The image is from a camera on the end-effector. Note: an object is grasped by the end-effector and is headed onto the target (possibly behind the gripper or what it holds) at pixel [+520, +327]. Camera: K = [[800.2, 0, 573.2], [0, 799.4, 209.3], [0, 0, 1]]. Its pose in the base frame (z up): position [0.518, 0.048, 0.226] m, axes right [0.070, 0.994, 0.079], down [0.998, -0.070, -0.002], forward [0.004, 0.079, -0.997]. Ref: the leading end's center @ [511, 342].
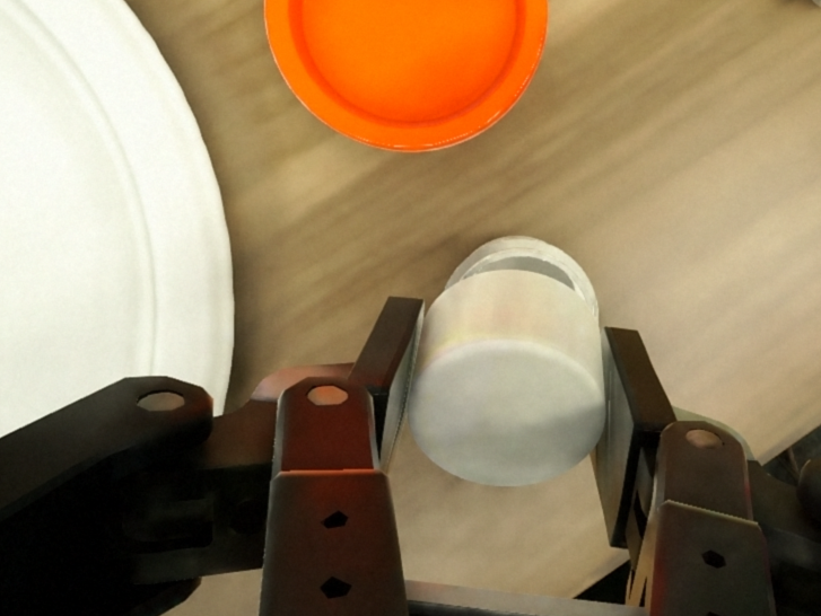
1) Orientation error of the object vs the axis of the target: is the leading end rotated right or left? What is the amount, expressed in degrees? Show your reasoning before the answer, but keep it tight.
Leading end at [511, 342]
20 mm back along its center line: [506, 423]
If it were straight, that would be at [511, 363]
The difference has a component of 5.1 px left
At about 6.31 px/mm, that's 5.1 / 6.31 = 0.8 mm
Its back end leans asin(0.8 / 20) = 2° that way, so its leading end points right
=> Right, 2 deg
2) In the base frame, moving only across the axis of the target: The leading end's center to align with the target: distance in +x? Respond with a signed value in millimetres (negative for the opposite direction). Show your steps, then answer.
Move right ≈ 1.8 mm, along [0.07, 1.00, 0.00]
Move down in the image ≈ -1.5 mm, along [1.00, -0.07, 0.00]
x: 1.8 × 0.07 + -1.5 × 1.0 = -1.4 mm
=> -1.4
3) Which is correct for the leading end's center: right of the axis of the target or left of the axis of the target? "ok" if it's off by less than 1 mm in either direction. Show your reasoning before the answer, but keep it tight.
Leading end at [511, 342], target at [520, 327]
Gap along the axis ≈ 8.7 mm
Pushed straight on, it lands at [511, 335]
Its miss has a component of 9.1 px left
Scale that way ≈ 5.19 px/mm
Offset = 9.1 / 5.19 = 1.8 mm
=> Left
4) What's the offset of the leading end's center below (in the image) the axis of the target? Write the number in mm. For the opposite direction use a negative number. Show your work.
Leading end at [511, 342], target at [520, 327]
Gap along the axis ≈ 8.7 mm
Pushed straight on, it lands at [511, 335]
Its miss has a component of 7.6 px down in the image
Scale that way ≈ 5.17 px/mm
Offset = 7.6 / 5.17 = 1.5 mm
=> 1.5
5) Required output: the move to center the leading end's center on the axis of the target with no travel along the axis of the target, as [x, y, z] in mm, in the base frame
[-1.4, 1.9, 0.0]
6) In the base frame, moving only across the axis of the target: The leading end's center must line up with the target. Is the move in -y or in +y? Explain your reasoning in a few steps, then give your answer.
Move right ≈ 1.8 mm, along [0.07, 1.00, 0.00]
Move down in the image ≈ -1.5 mm, along [1.00, -0.07, 0.00]
y: 1.8 × 1.0 + -1.5 × -0.07 = 1.9 mm
=> +y
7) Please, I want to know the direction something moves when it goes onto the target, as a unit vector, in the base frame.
[0.00, 0.00, -1.00]
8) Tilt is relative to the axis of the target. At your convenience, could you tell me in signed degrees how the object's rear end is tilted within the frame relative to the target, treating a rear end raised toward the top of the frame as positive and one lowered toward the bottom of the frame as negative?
-31°
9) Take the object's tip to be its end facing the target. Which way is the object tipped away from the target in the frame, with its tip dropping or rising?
rising
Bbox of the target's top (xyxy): [443, 250, 596, 403]
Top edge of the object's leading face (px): [508, 268]
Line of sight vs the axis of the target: 8 deg
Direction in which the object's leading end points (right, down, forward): [-0.03, -0.51, 0.86]
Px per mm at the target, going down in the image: 5.2
